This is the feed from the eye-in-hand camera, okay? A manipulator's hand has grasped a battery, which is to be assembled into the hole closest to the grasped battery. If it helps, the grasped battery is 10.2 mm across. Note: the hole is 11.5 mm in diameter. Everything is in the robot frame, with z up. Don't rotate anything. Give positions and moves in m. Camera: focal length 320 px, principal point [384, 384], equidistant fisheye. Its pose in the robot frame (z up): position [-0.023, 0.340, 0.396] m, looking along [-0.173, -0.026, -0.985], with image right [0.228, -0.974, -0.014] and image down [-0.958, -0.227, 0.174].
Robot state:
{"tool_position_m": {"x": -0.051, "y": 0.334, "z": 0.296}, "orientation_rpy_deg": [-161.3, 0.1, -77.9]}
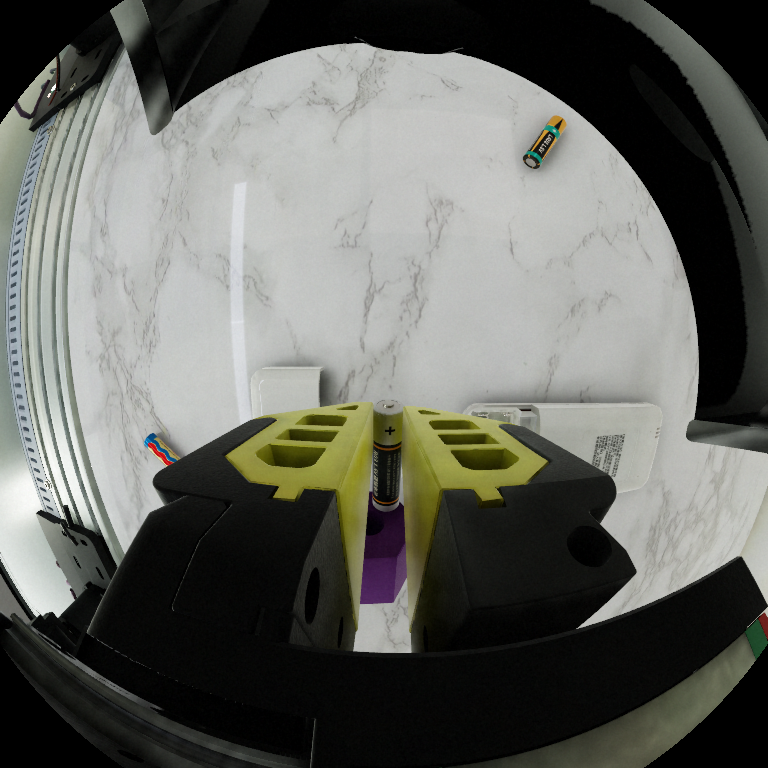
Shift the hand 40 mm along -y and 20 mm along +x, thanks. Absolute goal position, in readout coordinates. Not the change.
{"x": -0.031, "y": 0.294, "z": 0.296}
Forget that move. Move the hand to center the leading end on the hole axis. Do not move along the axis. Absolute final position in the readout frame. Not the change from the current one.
{"x": -0.056, "y": 0.339, "z": 0.304}
